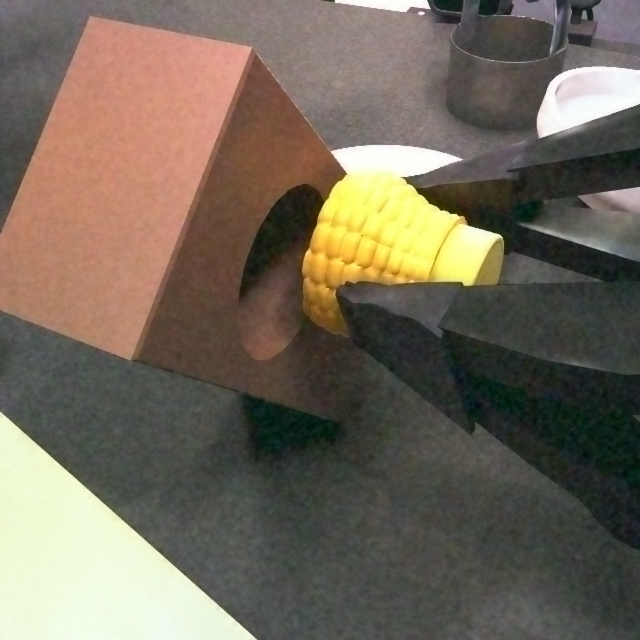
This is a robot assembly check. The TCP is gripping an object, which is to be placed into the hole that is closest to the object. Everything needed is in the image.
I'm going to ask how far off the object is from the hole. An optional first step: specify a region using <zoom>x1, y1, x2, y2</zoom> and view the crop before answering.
<zoom>140, 20, 500, 380</zoom>
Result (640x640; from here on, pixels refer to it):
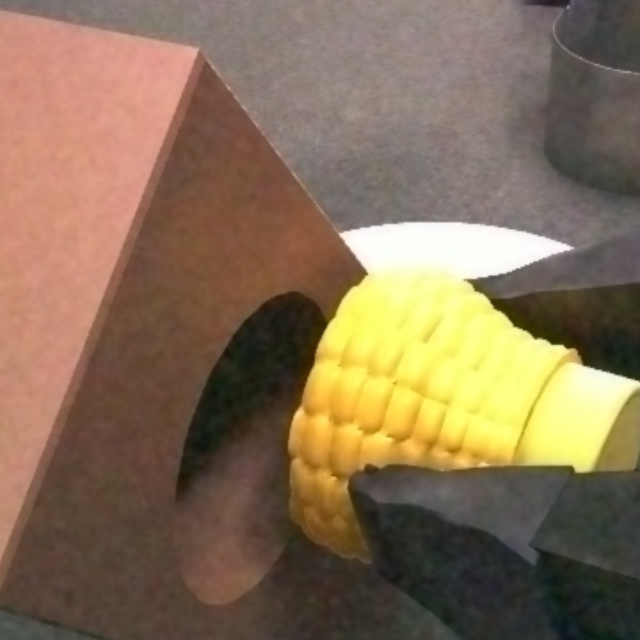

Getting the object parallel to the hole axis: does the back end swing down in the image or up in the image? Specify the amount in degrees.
up, 1°

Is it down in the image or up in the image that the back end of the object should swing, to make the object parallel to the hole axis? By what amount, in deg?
up, 1°

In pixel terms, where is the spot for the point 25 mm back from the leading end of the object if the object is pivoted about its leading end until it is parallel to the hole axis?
(529, 453)

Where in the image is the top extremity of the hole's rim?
(306, 294)

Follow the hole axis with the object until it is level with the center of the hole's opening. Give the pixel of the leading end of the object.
(319, 393)

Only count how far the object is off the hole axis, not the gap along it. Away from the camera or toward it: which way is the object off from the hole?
away

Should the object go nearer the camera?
Yes

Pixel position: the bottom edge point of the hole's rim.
(216, 605)

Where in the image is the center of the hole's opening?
(261, 451)

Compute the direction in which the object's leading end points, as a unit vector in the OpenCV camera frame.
[-0.88, -0.31, 0.36]

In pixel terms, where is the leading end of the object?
(354, 403)
